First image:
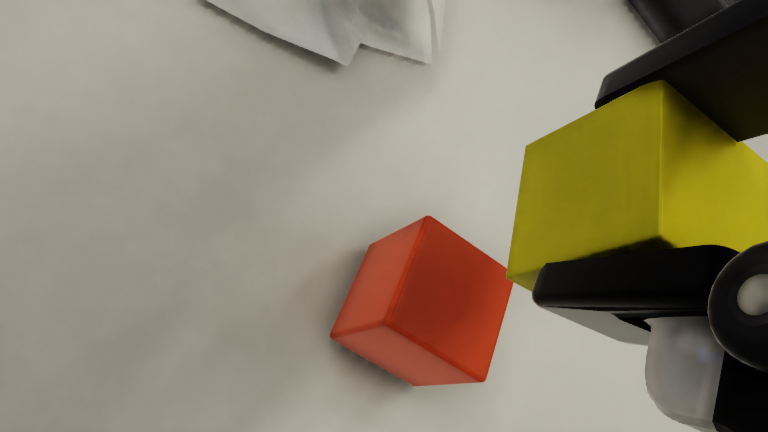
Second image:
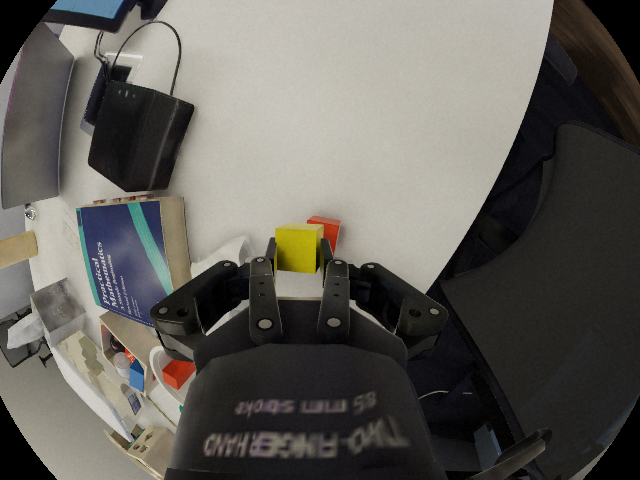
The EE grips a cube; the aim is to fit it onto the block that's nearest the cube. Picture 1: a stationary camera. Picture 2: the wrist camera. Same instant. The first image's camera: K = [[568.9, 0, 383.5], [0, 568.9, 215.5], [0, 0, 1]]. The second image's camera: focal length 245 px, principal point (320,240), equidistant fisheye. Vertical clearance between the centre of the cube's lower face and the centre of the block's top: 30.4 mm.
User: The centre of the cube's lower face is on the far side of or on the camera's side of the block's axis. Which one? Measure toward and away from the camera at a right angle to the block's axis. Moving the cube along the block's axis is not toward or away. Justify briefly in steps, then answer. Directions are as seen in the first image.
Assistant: The first image: leading end at (570,240), block at (457,296)
The second image: leading end at (305,242), block at (320,238)
Let g be the gap along the axis, d the offset away from the first image's camera, and s the offset downward in the first image
s ≈ -4.1 mm
In the first image it looks 24.4 mm out along the axis: 0.63 g + 0.78 d + 0.02 s = 24.4
In the second image it looks -8.0 mm across the axis (right is positive): -0.93 d + 0.36 s = -8.0
Solving: g = 30.2 mm, d = 7.0 mm
=> Far side
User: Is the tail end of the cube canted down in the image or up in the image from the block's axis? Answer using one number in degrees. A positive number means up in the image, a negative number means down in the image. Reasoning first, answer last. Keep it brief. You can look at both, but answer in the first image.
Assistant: Leading end at (570,240)
20 mm back along its center line: (663,212)
If it were straight, that would be at (661,210)
The difference has a component of 2.0 px down in the image
At about 5.98 px/mm, that's 2.0 / 5.98 = 0.3 mm
Its tail end leans asin(0.3 / 20) = 1° that way, so its leading end points up in the image
=> -1
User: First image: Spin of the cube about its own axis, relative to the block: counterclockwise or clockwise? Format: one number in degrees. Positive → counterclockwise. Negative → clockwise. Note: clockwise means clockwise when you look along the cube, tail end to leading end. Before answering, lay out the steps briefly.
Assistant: Across its leading end, its midline runs from (563,310) to (576,179)
Matched to the block, that would run from (556,305) to (582,184)
So it's rolled about 8° counterclockwise
=> +8
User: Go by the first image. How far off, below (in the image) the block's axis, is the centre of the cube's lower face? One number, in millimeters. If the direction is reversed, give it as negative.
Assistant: -4.1
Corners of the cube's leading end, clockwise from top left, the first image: (524,144), (623,210), (616,337), (503,278)
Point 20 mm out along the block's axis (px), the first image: (516,279)
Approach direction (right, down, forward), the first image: [-0.50, 0.29, 0.82]
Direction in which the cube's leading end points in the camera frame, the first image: [-0.53, 0.28, 0.80]
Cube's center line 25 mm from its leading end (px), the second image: (296,249)
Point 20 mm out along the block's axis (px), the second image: (316,243)
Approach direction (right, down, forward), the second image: [0.16, -0.23, 0.96]
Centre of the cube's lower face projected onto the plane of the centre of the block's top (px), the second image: (312,234)
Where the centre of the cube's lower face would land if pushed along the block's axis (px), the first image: (473,272)
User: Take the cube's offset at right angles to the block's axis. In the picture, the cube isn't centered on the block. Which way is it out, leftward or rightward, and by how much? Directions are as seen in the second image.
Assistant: Leftward, 7.3 mm
